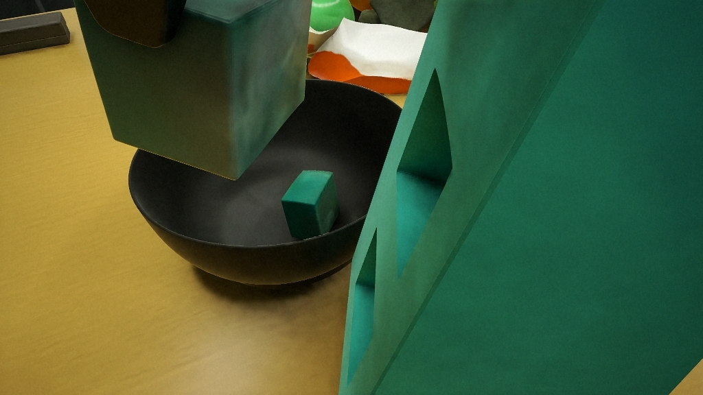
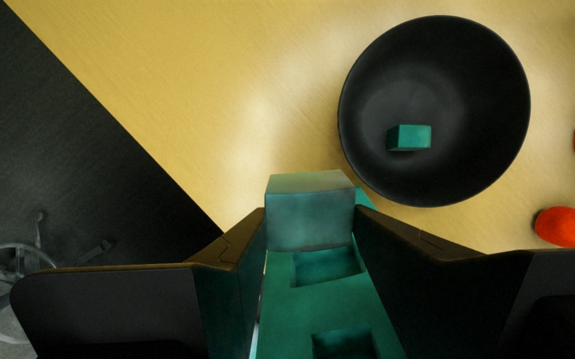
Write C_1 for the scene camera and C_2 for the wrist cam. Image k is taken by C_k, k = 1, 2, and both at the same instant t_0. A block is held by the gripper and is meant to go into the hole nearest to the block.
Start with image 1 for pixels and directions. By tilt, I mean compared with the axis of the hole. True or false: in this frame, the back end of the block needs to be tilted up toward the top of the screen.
False

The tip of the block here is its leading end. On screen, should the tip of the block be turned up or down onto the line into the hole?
up

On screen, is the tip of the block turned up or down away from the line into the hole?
down

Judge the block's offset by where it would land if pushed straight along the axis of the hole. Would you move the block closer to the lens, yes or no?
No

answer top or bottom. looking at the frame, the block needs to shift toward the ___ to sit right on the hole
bottom

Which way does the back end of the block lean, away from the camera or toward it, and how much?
Away from the camera, 11 degrees.
